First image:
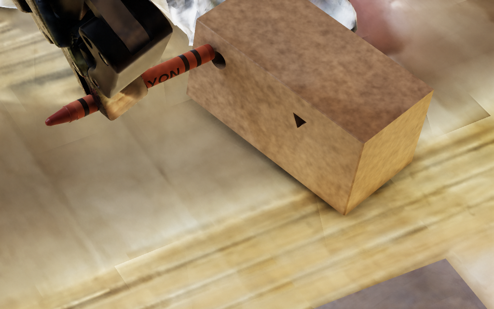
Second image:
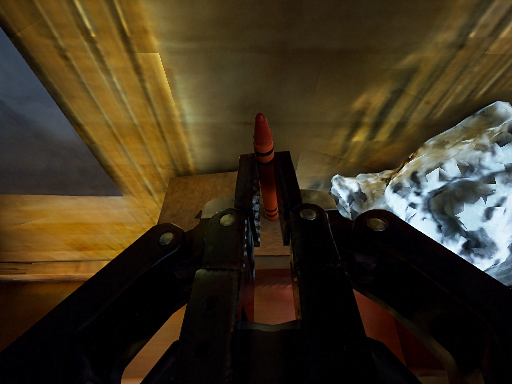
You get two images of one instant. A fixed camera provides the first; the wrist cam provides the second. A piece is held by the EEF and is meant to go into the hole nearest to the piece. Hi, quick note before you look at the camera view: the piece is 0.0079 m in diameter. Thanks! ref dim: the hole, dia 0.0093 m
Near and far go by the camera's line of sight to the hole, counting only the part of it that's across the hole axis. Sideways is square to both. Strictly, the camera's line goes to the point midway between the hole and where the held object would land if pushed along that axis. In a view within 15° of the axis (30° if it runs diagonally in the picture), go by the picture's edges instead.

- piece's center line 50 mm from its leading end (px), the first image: (117, 92)
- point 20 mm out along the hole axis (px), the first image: (187, 80)
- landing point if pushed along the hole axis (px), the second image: (272, 217)
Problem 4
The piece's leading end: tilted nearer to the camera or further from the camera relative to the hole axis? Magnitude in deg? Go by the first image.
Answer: nearer, 6 degrees
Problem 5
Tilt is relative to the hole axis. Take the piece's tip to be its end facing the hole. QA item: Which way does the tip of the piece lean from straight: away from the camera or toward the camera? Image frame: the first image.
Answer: The tip leans 6° toward the camera.
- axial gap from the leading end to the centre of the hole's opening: 2 mm
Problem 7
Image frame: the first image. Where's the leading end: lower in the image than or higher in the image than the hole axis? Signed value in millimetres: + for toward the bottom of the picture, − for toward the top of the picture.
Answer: -5
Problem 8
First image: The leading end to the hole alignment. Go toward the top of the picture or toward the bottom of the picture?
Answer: down
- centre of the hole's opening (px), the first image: (218, 60)
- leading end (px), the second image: (271, 216)
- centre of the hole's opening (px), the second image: (267, 212)
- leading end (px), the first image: (210, 51)
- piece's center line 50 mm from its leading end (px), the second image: (266, 171)
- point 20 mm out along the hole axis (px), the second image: (259, 197)
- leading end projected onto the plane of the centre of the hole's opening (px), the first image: (213, 49)
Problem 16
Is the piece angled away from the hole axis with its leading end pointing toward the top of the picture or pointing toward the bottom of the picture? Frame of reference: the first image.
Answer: down
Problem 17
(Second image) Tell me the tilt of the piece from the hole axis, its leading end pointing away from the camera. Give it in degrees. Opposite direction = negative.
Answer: 5
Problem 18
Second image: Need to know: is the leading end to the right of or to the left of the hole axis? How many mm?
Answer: right, 1 mm
